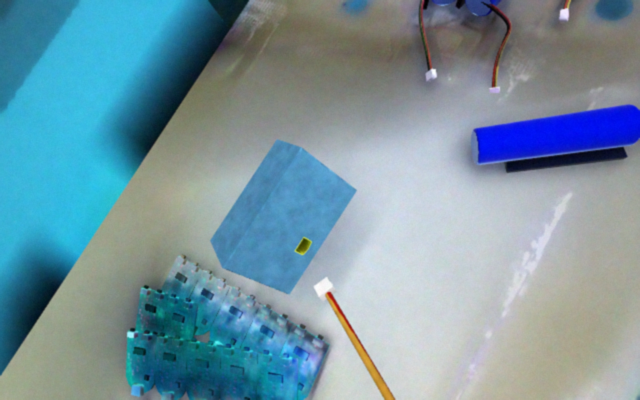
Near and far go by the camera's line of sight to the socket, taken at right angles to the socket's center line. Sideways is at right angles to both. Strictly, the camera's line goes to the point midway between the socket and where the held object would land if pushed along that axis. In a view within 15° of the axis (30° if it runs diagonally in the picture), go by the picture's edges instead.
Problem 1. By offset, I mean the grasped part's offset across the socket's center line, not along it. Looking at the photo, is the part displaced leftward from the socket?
Yes
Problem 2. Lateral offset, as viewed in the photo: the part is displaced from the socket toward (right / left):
Left
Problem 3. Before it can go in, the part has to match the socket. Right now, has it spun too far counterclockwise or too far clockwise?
clockwise
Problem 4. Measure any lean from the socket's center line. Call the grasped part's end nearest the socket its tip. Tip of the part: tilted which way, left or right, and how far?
9° to the right
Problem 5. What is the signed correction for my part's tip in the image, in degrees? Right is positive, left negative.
-9°
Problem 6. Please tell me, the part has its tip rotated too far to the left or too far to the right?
Too far to the right.
